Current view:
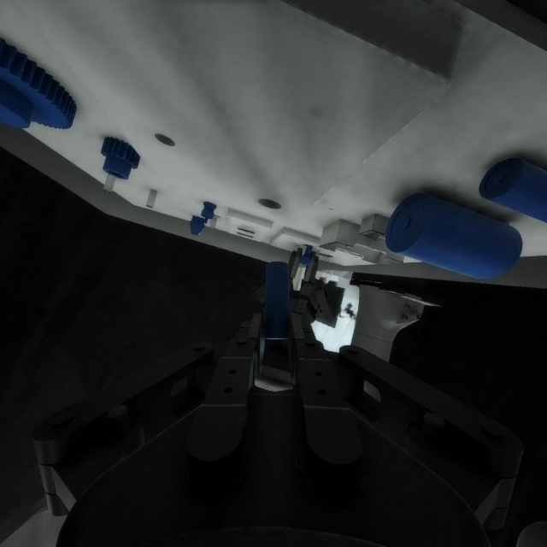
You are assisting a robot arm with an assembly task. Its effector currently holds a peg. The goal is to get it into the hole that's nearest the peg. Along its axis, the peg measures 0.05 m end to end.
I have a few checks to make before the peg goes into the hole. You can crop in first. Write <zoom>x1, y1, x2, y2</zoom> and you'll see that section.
<zoom>180, 160, 390, 370</zoom>
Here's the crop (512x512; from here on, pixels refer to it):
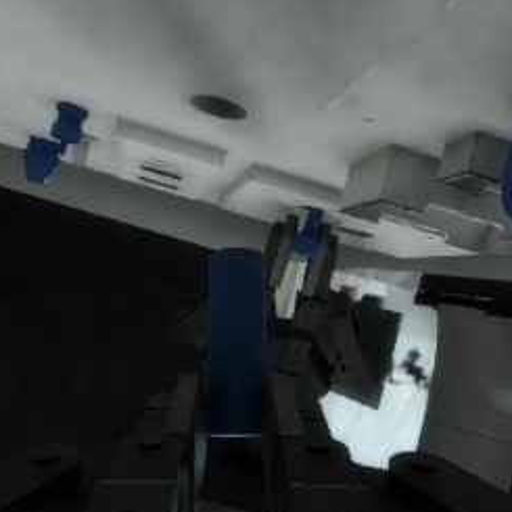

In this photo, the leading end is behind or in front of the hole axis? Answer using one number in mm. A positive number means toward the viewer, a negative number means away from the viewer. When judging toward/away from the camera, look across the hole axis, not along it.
-3.2

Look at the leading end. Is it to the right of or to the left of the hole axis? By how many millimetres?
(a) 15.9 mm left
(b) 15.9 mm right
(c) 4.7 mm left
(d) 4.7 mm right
b

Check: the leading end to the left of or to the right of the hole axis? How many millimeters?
Right, 15.9 mm

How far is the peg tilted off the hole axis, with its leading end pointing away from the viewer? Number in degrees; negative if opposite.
+15

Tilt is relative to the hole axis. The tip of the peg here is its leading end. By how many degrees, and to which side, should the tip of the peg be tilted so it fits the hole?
13° to the right

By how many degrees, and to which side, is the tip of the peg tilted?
13° to the left

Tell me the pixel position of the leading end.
(237, 255)

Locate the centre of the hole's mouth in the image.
(218, 108)

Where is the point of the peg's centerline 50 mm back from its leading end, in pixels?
(235, 434)

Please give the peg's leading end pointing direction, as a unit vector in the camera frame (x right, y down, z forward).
[0.01, -0.96, 0.28]

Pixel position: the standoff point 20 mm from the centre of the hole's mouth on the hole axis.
(200, 175)

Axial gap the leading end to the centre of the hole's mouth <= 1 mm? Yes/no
No

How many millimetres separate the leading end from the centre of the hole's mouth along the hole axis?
39.1 mm

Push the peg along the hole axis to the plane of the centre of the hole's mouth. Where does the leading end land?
(271, 126)

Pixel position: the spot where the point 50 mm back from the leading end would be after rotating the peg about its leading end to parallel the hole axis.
(192, 424)

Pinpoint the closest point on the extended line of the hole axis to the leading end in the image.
(183, 240)
